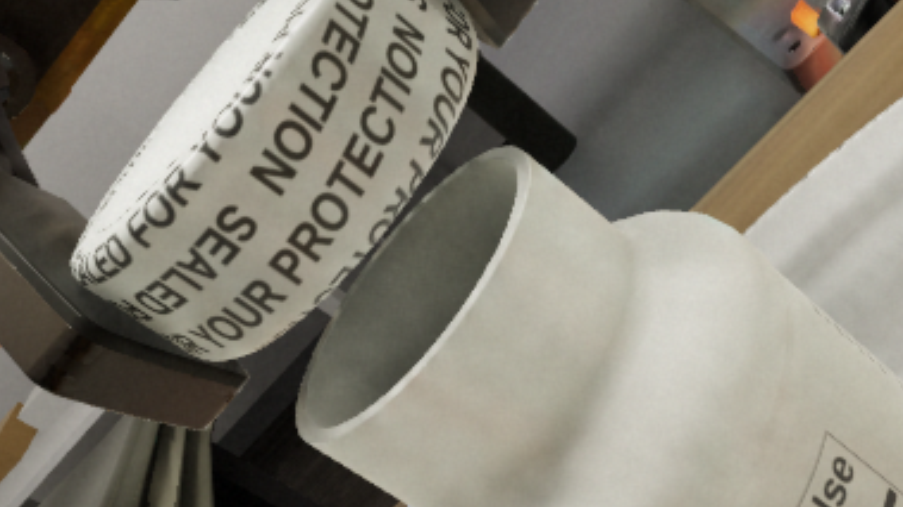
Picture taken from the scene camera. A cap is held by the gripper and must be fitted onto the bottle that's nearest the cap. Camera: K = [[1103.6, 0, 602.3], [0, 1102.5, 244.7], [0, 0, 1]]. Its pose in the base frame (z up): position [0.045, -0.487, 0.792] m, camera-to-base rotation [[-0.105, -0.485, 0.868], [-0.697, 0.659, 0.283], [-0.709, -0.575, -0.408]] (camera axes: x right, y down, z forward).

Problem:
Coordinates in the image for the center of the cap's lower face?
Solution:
[346, 192]
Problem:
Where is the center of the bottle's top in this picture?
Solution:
[407, 285]
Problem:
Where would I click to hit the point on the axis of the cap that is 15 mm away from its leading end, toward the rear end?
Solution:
[211, 90]
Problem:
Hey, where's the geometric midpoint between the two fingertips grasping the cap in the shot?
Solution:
[331, 182]
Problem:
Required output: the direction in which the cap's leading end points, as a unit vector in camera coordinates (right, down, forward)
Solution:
[0.69, 0.58, 0.43]
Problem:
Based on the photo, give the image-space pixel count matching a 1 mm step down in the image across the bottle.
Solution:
11.2
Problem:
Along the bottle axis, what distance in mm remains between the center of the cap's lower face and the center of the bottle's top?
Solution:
7.7 mm
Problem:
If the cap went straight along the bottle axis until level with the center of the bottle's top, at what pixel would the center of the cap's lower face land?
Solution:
[410, 239]
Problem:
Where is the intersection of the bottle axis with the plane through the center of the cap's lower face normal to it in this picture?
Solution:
[337, 236]
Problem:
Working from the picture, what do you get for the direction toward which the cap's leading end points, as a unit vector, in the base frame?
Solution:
[0.02, 0.02, -1.00]
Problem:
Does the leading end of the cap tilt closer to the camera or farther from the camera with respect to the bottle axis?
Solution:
Farther
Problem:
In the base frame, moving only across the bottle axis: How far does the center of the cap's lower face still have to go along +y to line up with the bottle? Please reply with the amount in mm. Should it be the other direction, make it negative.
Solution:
-0.1
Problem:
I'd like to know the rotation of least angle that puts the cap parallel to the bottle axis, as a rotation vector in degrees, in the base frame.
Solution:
[-1, 1, 0]
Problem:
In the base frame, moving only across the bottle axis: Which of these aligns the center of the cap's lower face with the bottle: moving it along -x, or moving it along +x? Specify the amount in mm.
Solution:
-x, 8.8 mm
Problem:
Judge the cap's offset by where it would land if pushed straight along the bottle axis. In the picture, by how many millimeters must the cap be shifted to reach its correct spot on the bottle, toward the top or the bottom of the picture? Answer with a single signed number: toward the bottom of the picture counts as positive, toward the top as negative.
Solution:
+3.6 mm
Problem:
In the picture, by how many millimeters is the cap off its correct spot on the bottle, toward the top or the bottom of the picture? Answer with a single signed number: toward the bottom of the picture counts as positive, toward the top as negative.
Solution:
-3.6 mm
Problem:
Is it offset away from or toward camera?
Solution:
Away
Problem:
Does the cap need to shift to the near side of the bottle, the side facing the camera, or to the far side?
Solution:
near
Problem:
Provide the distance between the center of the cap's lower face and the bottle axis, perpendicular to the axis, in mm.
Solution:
8.8 mm
